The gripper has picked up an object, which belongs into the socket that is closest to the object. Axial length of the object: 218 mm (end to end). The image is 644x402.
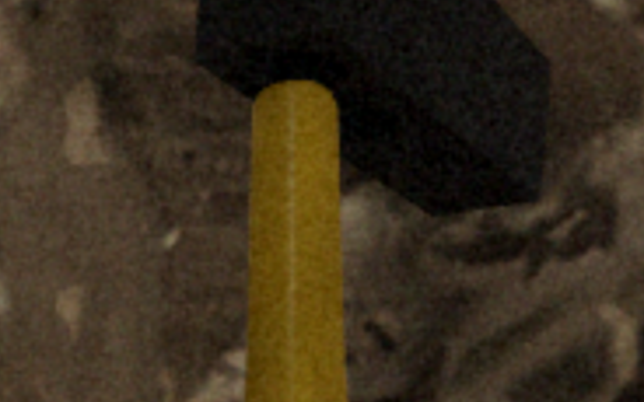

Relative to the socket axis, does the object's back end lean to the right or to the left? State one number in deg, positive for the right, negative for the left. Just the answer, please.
+5
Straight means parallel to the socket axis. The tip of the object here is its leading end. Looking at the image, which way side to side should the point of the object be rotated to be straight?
Right
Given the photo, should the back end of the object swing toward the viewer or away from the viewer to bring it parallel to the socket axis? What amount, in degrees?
3° away
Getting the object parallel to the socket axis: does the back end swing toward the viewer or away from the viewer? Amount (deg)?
3° away
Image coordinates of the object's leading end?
(294, 96)
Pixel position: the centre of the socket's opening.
(296, 72)
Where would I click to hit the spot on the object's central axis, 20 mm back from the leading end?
(295, 210)
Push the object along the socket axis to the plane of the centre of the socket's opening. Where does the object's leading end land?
(296, 72)
